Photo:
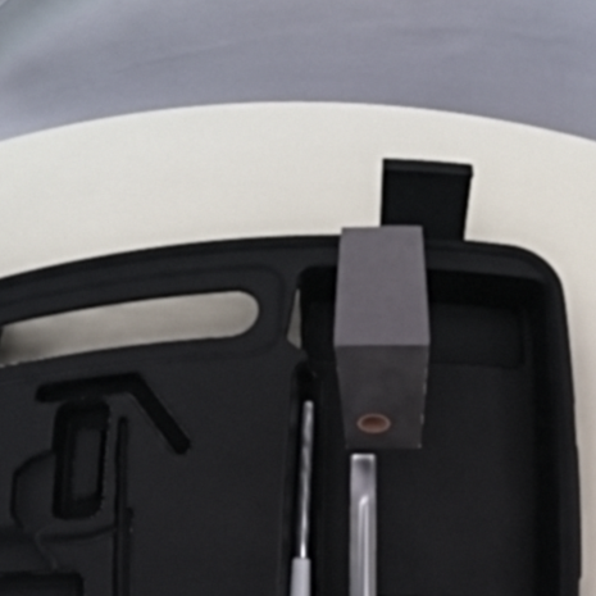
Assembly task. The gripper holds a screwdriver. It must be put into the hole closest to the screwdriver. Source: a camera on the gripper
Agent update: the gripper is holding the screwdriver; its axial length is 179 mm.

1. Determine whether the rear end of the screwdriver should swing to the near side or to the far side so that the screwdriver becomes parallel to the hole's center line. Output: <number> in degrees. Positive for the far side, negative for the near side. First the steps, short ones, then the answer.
If it were straight, the screwdriver would be seen about 58° from end-on
It's seen about 68° from end-on
Its rear end leans 68 - 58 = 10° to the far side, so its leading end points to the near side
Answer: -10

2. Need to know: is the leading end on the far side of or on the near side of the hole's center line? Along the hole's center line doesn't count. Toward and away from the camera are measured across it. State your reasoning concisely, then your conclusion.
Leading end at (363, 456), hole at (373, 423)
Gap along the axis ≈ 4.6 mm
Pushed straight in, it lands at (363, 438)
Its miss has a component of 15.2 px to the far side
Scale that way ≈ 2.6 px/mm
Offset = 15.2 / 2.6 = 5.8 mm
Answer: far side
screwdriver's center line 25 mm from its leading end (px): (362, 570)
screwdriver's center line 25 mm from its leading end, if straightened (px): (361, 564)
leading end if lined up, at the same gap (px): (373, 441)
